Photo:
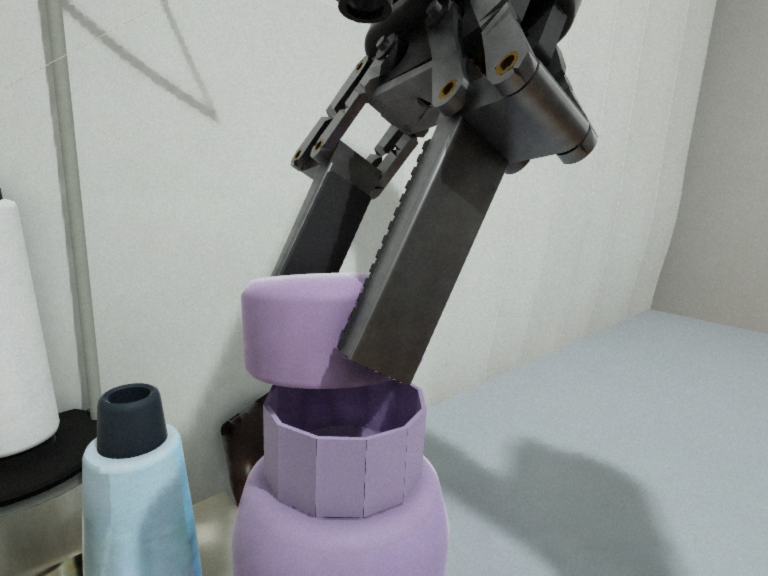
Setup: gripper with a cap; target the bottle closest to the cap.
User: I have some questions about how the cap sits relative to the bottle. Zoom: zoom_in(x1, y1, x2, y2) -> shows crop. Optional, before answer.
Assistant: zoom_in(170, 170, 510, 510)
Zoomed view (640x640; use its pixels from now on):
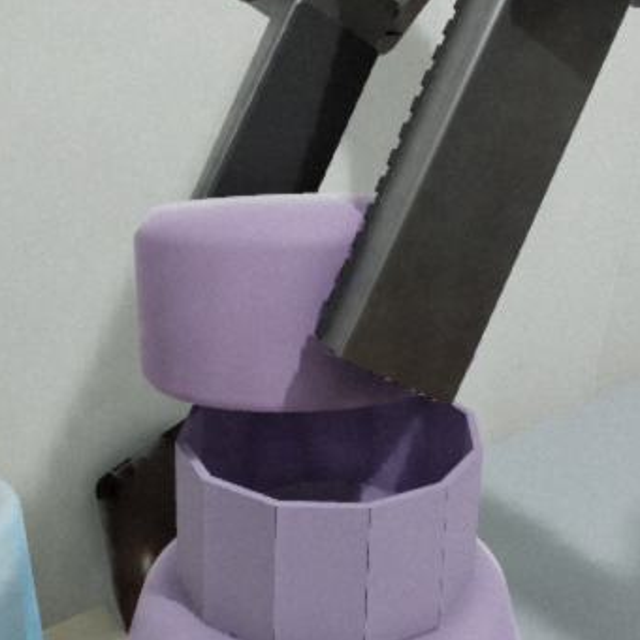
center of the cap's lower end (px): (312, 360)
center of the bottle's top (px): (332, 426)
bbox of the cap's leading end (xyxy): [141, 324, 476, 413]
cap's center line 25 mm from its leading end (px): (308, 214)
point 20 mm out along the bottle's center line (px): (335, 311)
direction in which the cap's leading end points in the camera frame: [0.02, 0.99, 0.10]
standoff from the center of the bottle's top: 8.6 mm
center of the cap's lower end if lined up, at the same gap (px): (333, 377)
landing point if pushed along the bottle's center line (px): (311, 407)

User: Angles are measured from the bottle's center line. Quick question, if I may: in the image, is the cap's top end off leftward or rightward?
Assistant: It is off 3.0° leftward.

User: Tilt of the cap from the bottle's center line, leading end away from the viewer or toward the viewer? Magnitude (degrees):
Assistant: toward, 7.5°

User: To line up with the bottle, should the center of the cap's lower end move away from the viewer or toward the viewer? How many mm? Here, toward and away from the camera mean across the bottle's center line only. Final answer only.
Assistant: toward, 7.1 mm

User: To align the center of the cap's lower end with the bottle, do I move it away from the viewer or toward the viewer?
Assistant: toward
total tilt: 8.1°
